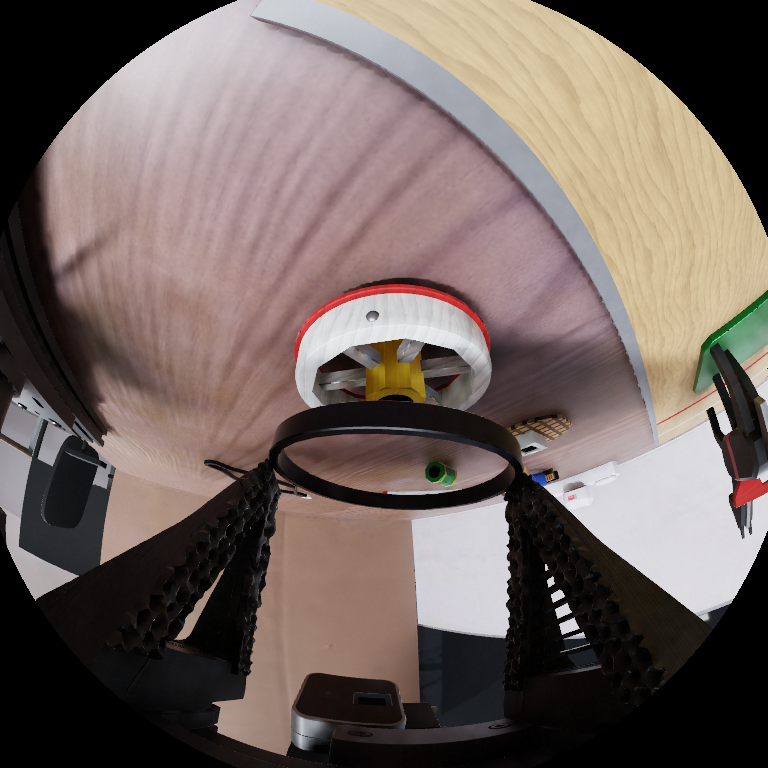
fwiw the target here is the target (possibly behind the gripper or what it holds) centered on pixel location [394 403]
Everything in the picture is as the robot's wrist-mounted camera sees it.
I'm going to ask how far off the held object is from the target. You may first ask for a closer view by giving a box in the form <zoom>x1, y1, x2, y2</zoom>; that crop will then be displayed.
<zoom>220, 250, 630, 660</zoom>
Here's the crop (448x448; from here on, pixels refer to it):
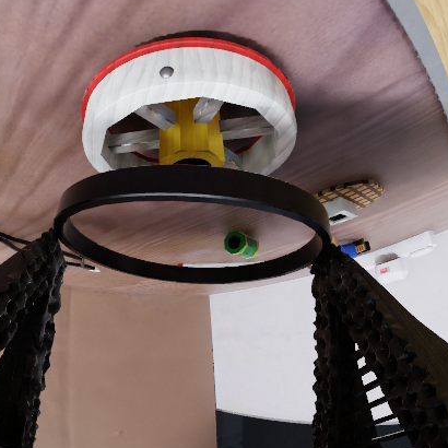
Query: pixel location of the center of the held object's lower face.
(192, 236)
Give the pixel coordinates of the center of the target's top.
(190, 167)
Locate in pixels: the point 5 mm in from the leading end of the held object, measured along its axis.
(190, 254)
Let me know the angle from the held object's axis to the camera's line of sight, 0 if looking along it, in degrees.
70
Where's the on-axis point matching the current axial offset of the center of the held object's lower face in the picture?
(194, 236)
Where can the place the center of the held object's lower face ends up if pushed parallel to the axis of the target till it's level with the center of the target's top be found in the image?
(188, 168)
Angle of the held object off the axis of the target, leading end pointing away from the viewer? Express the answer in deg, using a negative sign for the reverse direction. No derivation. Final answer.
+5
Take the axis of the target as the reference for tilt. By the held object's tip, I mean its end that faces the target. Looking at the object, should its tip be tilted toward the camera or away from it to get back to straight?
toward
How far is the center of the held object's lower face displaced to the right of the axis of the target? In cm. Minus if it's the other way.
-0.06
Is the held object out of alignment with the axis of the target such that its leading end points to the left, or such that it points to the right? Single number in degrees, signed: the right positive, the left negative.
+6
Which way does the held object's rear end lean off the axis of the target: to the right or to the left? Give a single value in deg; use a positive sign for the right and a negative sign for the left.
-6
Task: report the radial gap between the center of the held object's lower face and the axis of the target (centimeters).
0.06
